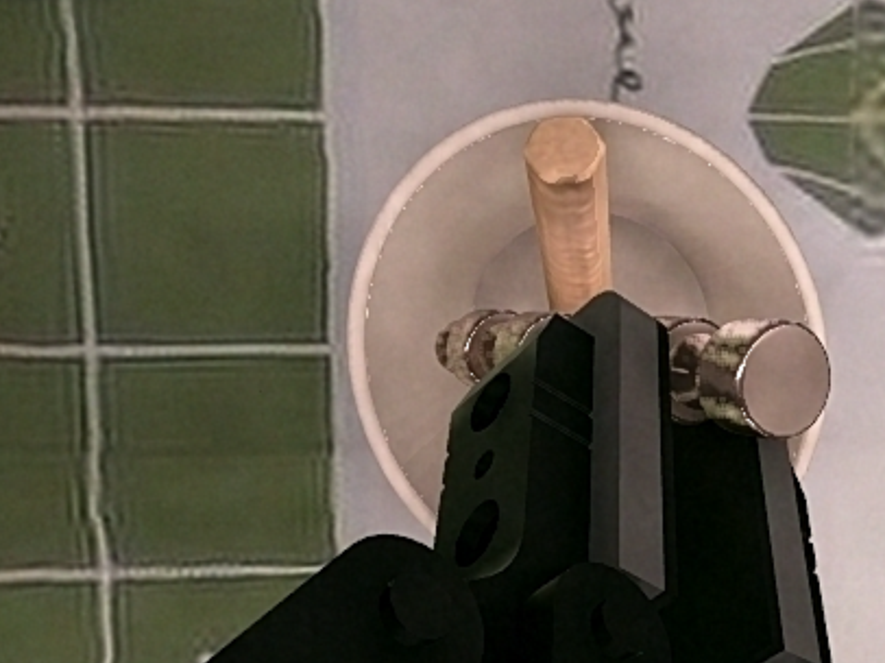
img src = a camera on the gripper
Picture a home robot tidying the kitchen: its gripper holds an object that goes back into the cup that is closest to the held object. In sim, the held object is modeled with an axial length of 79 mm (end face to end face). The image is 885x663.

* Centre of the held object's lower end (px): [459, 347]
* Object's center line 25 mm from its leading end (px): [533, 354]
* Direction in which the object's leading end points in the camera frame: [-0.55, -0.08, 0.83]
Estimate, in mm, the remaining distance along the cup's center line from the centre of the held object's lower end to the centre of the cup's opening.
Can't tell exactly when looking along the axis: probably 0 to 18 mm. A side view would help.
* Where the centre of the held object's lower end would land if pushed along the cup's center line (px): [460, 345]
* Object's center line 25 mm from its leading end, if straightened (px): [443, 362]
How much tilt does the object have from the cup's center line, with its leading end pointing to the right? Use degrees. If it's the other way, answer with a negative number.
-28
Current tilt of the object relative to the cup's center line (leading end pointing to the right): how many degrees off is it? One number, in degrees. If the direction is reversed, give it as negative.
-28
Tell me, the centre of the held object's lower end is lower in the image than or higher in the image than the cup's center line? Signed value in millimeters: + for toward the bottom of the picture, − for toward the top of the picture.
-2.7
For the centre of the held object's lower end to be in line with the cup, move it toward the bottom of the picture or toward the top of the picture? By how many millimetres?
2.7 mm down
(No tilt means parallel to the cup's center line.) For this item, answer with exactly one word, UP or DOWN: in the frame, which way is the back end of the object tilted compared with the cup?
UP
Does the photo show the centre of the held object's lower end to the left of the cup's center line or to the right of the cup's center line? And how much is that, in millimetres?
19.2 mm left
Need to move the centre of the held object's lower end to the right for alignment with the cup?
Yes
